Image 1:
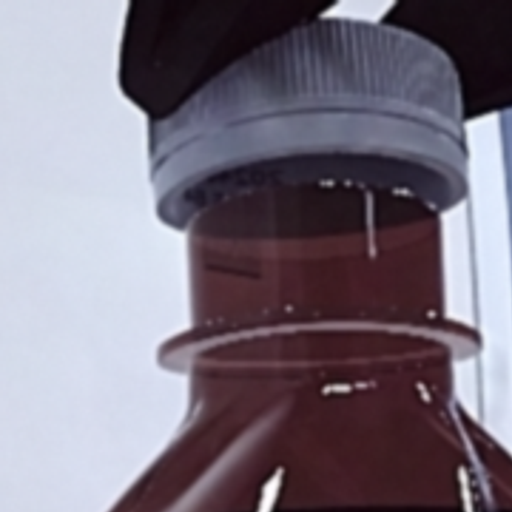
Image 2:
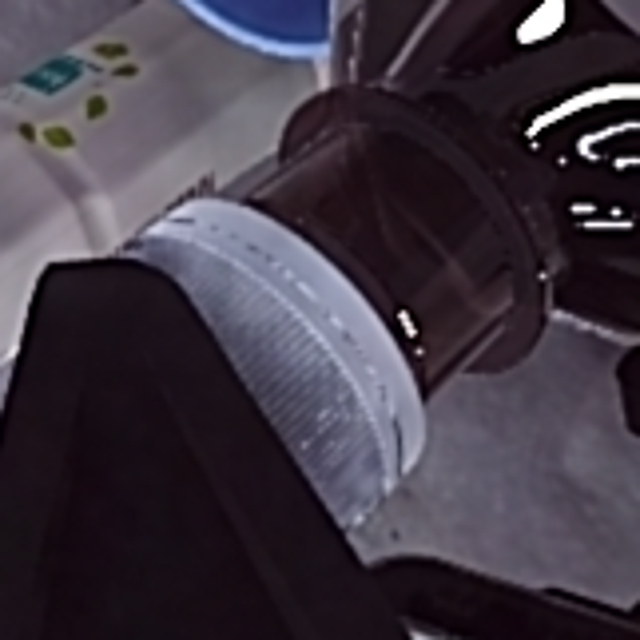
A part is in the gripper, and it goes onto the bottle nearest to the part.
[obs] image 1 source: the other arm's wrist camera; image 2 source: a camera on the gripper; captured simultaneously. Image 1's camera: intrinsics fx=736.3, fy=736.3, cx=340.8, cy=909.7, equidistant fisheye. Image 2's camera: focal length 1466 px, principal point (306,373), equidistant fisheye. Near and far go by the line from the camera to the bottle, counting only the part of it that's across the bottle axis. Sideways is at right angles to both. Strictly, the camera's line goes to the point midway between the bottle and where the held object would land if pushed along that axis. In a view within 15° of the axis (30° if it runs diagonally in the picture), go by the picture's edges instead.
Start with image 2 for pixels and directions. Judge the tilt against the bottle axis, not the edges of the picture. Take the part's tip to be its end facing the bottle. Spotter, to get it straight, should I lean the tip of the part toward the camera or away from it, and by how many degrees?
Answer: Away from the camera, 3.7°
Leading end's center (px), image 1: (312,200)
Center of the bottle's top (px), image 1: (313,225)
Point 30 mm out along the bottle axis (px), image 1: (304,7)
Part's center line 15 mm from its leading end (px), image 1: (301,82)
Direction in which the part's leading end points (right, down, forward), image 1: [0.07, 0.81, 0.59]
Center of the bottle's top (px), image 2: (311,320)
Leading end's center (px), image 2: (290,341)
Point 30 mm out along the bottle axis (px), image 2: (63,539)
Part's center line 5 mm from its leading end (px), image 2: (251,377)
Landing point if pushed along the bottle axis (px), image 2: (311,322)
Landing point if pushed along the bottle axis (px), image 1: (313,224)

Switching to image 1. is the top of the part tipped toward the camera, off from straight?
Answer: yes

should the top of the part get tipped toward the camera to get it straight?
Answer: no
